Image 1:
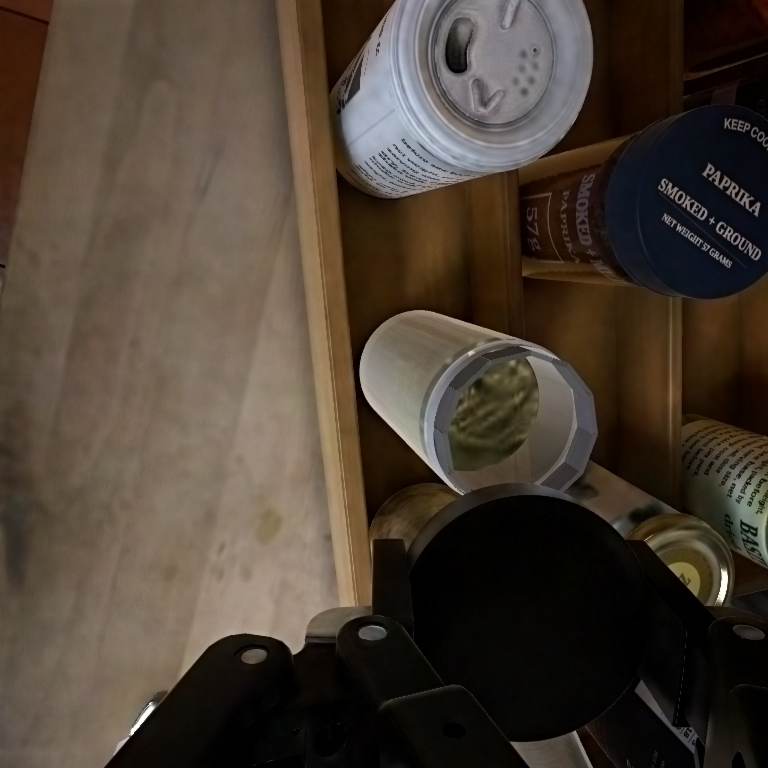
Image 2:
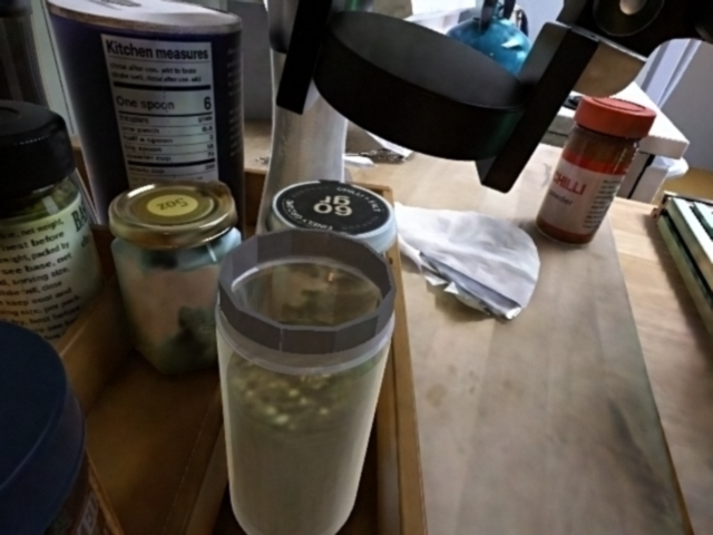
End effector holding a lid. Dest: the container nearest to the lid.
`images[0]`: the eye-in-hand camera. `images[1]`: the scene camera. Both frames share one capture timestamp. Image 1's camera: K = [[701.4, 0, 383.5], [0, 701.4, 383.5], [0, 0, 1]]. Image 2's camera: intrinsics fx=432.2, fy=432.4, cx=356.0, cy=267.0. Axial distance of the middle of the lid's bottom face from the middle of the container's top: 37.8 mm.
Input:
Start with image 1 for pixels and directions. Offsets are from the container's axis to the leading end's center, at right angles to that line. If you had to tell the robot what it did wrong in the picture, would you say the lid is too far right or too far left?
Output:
I'd say it's too far left.
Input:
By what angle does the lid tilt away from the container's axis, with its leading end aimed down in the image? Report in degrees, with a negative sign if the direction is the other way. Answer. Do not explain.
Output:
8
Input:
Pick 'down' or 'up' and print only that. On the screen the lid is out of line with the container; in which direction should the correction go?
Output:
up
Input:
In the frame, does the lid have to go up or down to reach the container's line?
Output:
It has to go up in the frame.
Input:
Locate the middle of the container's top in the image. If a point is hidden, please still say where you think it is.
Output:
(522, 433)
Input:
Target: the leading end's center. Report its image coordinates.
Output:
(512, 598)
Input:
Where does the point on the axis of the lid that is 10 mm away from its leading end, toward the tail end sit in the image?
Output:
(524, 616)
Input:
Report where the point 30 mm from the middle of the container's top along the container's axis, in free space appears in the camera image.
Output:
(577, 468)
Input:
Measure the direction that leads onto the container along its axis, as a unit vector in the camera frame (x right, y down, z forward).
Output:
[-0.23, -0.19, 0.96]
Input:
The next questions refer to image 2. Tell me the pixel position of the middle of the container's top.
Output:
(310, 271)
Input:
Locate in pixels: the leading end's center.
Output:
(411, 104)
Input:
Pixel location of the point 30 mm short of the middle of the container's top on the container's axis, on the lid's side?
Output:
(319, 157)
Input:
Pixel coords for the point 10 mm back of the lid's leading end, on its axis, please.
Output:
(426, 65)
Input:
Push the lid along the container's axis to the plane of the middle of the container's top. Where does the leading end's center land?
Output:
(386, 234)
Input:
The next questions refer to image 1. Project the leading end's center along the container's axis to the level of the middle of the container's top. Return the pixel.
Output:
(455, 529)
